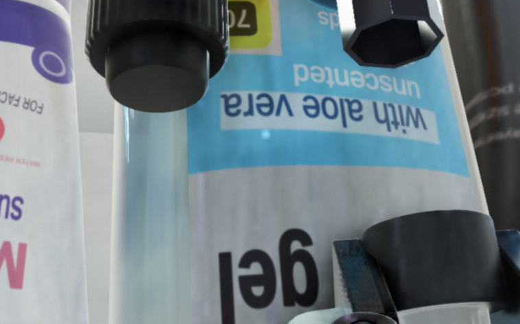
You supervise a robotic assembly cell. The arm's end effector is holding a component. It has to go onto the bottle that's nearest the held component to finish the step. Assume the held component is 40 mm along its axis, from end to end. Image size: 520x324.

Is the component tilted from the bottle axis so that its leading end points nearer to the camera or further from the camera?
nearer
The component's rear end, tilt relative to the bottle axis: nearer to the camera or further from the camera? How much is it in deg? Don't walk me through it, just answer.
6 degrees further
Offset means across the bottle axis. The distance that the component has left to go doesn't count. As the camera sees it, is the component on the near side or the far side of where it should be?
the far side
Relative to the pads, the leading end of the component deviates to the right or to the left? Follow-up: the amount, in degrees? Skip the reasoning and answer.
1 degree left
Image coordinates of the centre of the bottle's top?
(393, 42)
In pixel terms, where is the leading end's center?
(425, 227)
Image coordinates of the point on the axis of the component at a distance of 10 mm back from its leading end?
(434, 276)
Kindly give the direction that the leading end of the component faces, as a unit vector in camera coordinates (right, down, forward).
[-0.08, -0.91, 0.40]
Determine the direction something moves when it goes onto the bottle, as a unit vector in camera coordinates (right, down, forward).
[-0.06, -0.87, 0.49]
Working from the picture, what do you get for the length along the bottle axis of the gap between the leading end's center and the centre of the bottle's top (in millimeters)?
36.0
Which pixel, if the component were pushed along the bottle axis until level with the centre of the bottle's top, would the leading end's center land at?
(398, 74)
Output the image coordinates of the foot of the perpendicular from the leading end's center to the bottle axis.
(421, 203)
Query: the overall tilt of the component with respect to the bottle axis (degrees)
6
